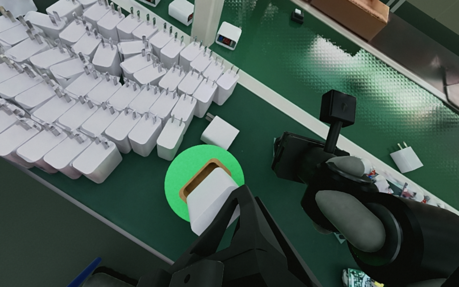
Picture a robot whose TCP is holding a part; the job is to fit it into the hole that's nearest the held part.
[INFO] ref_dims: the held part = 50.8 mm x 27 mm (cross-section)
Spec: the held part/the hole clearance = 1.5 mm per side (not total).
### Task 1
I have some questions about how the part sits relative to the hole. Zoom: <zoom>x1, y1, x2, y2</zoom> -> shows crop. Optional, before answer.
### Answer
<zoom>160, 140, 260, 240</zoom>
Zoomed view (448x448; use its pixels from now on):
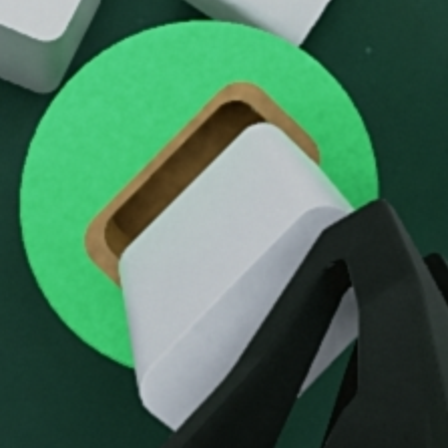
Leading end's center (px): [224, 224]
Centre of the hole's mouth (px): [204, 199]
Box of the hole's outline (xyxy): [92, 89, 312, 310]
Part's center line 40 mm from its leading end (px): [261, 305]
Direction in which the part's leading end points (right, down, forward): [-0.27, -0.18, 0.94]
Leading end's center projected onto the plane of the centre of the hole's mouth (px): [217, 202]
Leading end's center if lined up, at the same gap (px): [210, 220]
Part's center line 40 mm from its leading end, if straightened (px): [237, 264]
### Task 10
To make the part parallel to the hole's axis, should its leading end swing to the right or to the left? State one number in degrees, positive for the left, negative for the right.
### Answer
-7
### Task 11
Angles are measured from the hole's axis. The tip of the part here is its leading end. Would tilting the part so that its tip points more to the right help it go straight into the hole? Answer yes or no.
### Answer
yes
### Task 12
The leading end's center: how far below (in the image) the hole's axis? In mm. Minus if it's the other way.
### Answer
1
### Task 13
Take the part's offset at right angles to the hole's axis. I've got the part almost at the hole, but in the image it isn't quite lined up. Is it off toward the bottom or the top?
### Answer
bottom
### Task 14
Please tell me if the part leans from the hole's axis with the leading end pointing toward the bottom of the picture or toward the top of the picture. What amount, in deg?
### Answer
Up, 12°
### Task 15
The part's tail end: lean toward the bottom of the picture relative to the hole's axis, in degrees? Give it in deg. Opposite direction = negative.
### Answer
12
